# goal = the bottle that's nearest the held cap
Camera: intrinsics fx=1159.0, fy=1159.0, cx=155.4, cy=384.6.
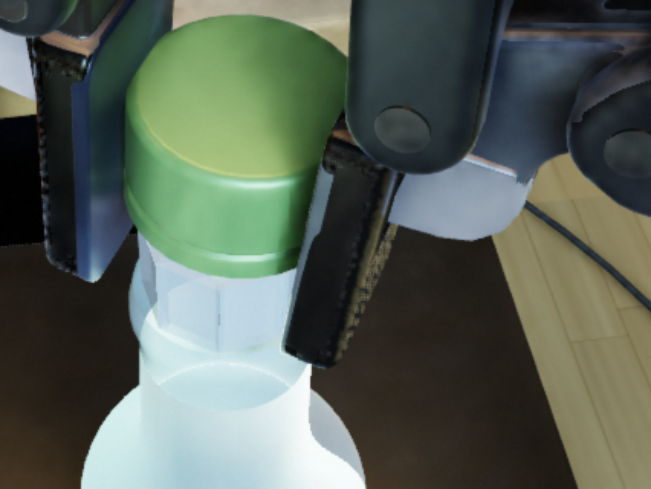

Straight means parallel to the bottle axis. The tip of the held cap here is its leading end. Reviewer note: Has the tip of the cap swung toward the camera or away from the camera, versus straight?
The tip has swung 3.0° away from the camera.
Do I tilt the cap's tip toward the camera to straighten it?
Yes.
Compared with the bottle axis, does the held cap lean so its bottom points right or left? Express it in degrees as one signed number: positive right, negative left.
-4.0
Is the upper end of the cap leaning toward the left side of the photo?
No
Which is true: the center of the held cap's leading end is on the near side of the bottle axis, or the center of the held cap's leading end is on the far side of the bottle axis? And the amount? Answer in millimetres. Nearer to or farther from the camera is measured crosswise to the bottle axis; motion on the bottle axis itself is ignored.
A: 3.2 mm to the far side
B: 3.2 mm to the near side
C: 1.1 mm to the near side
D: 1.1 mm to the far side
A
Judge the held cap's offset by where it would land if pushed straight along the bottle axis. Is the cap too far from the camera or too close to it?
Too far from the camera, by 3.2 mm.
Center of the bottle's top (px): (227, 219)
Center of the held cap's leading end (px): (236, 189)
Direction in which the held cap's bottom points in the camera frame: [-0.03, 0.53, 0.85]
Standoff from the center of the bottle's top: 1.9 mm
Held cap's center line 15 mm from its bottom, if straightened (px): (238, 93)
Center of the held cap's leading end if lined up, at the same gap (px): (227, 208)
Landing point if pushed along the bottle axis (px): (235, 200)
